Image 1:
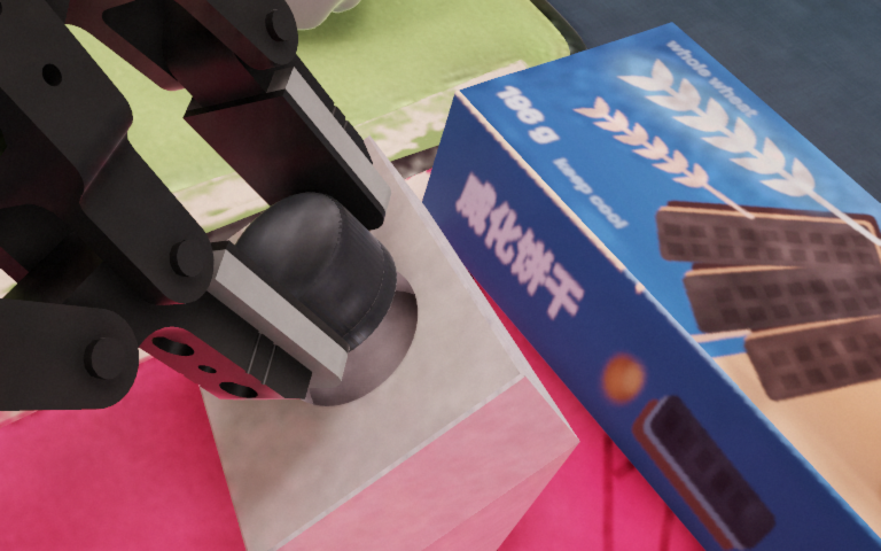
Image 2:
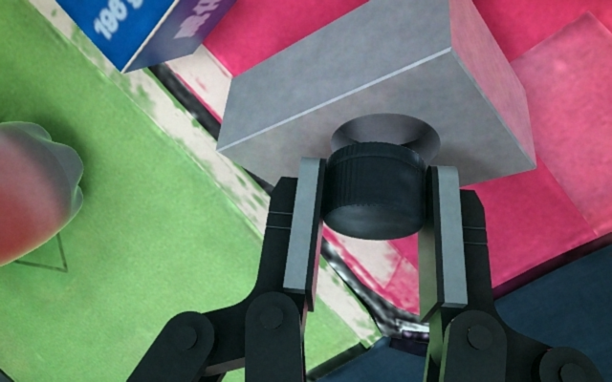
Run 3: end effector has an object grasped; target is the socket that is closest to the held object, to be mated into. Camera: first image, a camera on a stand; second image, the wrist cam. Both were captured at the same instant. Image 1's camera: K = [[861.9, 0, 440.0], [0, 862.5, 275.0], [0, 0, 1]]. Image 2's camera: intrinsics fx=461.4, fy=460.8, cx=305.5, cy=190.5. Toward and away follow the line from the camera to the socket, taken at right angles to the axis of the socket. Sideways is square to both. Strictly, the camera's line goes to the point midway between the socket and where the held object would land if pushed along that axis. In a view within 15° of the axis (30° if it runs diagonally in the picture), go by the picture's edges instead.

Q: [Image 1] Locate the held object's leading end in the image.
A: [336, 300]
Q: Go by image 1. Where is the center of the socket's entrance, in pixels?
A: [346, 332]
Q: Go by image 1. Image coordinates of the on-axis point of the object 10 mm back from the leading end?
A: [306, 274]
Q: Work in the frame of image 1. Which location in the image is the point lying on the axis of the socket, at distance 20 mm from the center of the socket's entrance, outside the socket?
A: [290, 281]
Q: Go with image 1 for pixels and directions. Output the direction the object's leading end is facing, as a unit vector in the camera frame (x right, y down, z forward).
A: [0.48, 0.51, 0.71]
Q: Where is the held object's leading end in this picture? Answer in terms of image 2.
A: [375, 166]
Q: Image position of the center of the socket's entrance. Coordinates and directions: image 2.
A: [384, 146]
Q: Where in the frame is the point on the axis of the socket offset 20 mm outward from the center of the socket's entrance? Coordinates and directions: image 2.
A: [383, 206]
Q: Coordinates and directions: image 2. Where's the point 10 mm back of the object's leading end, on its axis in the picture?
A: [374, 197]
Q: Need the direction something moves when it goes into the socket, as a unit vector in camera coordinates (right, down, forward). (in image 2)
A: [0.10, -0.88, 0.46]
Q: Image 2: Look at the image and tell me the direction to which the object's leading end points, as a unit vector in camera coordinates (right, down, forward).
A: [0.10, -0.90, 0.42]
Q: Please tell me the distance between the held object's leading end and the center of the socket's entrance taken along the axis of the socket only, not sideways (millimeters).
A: 8 mm
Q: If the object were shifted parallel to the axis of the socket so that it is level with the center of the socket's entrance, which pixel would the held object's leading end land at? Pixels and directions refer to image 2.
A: [376, 142]
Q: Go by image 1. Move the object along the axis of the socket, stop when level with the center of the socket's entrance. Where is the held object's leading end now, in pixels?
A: [357, 320]
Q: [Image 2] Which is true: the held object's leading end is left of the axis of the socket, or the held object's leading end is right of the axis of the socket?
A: left
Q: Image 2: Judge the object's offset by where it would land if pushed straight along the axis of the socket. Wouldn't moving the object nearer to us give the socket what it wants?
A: No
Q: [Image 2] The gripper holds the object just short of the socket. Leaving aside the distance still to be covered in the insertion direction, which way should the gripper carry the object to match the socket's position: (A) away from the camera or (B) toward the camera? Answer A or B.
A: A
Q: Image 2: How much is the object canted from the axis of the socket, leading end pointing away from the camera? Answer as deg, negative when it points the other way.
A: -3
